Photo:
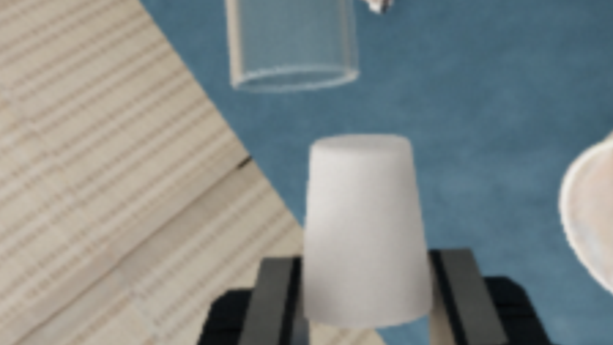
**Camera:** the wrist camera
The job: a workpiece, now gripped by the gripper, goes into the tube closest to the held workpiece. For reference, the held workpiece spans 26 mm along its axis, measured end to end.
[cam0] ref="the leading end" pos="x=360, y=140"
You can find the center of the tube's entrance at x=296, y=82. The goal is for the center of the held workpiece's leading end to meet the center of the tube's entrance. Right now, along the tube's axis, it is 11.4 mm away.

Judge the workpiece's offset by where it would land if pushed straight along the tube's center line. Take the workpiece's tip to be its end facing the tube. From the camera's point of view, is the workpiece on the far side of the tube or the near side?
The near side
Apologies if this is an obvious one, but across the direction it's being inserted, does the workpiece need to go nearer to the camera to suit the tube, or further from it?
further
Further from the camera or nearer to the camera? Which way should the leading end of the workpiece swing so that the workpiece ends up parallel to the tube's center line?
further
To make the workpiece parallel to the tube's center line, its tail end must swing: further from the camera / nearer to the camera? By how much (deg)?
13° nearer
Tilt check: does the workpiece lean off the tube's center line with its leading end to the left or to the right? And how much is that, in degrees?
3° right
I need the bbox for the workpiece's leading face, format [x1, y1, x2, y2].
[310, 133, 410, 148]
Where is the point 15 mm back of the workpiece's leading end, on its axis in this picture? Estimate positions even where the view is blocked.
x=364, y=237
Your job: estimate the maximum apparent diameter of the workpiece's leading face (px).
100
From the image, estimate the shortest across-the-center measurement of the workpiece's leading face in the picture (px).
15
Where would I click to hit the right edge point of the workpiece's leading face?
x=410, y=138
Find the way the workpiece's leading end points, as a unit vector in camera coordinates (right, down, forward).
[-0.03, -1.00, -0.08]
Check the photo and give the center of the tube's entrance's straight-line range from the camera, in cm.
16.1 cm
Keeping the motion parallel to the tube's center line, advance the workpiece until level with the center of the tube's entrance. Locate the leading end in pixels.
x=354, y=67
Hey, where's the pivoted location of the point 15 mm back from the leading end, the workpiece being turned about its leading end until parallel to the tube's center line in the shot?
x=369, y=239
